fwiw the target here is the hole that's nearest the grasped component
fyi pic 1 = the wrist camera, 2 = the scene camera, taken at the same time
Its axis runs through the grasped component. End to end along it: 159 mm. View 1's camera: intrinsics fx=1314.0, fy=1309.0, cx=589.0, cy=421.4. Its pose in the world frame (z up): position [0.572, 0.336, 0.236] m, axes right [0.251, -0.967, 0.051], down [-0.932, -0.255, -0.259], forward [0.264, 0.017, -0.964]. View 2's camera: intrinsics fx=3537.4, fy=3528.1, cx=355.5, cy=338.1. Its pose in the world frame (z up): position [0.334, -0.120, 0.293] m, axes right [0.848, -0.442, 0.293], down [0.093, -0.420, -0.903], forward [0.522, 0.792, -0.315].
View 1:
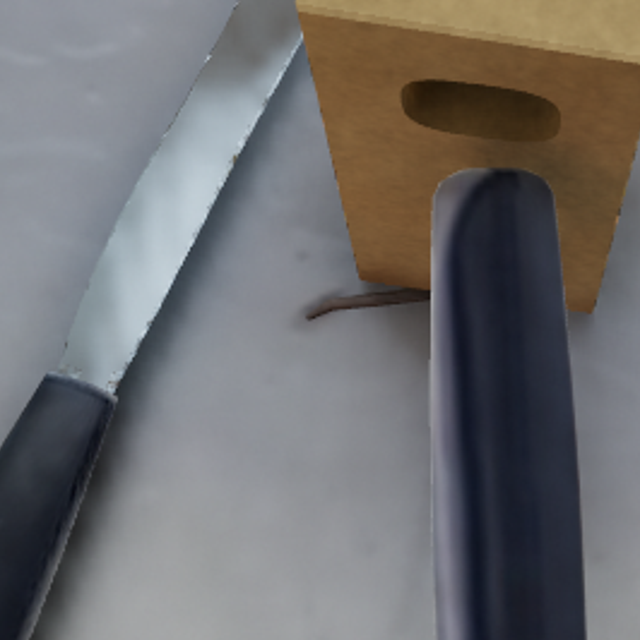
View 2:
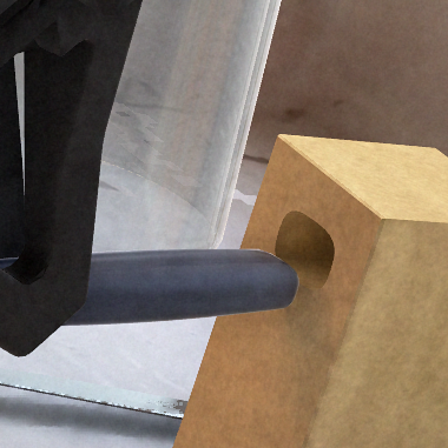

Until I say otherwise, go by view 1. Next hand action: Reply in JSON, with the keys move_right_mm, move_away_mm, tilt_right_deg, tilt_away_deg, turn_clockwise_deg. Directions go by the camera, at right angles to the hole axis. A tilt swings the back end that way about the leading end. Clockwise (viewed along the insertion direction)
{"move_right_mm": -2.1, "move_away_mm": -4.4, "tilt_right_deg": -10, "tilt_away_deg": 0, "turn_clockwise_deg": 0}

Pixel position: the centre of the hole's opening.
(480, 112)

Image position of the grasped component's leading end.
(492, 172)

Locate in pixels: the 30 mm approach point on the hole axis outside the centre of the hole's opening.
(435, 400)

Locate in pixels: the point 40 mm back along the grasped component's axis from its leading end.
(507, 563)

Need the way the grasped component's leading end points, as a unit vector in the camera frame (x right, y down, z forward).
[-0.05, -0.97, 0.24]

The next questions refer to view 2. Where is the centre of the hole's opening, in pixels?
(304, 250)

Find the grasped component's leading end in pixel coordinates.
(282, 277)

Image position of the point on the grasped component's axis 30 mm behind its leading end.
(151, 286)

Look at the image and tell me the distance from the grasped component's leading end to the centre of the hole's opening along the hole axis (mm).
4.2 mm

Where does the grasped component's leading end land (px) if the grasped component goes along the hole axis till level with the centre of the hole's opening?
(302, 279)

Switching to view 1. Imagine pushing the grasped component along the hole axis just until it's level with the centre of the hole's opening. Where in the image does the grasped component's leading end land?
(498, 135)
